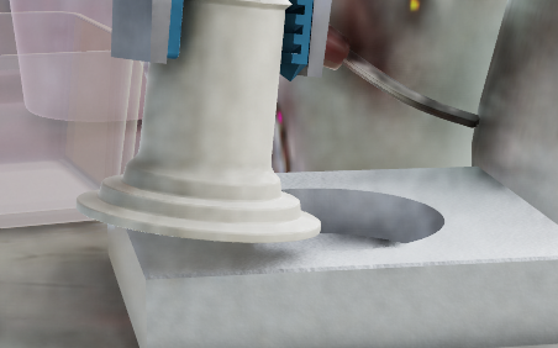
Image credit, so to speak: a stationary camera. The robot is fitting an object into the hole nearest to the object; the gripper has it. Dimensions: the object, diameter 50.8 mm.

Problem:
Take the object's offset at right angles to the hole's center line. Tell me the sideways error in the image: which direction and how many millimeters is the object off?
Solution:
Left, 26.8 mm
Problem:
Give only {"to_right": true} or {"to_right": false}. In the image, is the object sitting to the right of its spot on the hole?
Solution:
{"to_right": false}
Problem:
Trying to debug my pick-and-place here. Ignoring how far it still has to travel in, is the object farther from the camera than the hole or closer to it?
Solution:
Closer
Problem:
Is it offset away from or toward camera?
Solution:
Toward
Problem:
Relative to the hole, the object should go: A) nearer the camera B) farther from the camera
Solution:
B
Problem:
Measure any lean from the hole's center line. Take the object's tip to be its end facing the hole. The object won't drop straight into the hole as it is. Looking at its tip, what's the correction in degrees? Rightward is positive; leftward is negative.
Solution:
+6°
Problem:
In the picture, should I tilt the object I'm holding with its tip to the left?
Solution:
No
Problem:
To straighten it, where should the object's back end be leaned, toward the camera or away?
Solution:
It should be leaned toward the camera.
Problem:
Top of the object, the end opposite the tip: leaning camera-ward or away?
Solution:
Away
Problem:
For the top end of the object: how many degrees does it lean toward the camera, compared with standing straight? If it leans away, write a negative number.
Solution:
-6°
